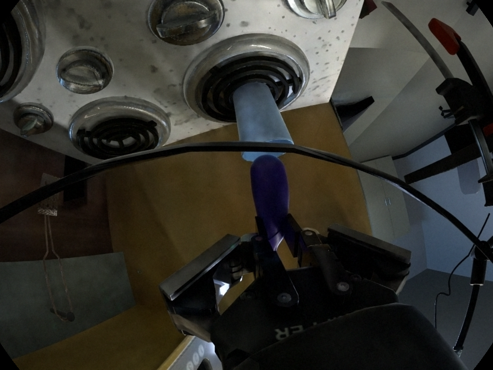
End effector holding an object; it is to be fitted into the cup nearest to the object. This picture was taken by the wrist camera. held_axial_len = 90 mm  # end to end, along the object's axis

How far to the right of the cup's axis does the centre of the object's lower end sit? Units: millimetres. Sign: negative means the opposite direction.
-3.3

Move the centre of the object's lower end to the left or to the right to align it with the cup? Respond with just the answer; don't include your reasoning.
right

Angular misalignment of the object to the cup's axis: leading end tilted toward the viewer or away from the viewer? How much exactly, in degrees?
toward, 9°

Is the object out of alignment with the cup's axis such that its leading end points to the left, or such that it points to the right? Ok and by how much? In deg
right, 7°

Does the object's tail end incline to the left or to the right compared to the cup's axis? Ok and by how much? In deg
left, 7°

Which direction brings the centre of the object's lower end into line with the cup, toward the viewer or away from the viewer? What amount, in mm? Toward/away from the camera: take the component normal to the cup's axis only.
Can't tell exactly from this view: probably between 3.0 mm away and 15.0 mm away. A closer look or another angle would help.

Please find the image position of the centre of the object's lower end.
(265, 154)

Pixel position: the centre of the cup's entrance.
(268, 151)

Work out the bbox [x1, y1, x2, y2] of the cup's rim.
[243, 139, 292, 161]

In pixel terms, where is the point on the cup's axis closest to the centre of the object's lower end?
(269, 156)

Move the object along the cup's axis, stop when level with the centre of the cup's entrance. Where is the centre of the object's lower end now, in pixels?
(263, 149)

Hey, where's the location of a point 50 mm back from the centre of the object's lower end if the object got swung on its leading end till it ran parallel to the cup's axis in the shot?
(279, 211)
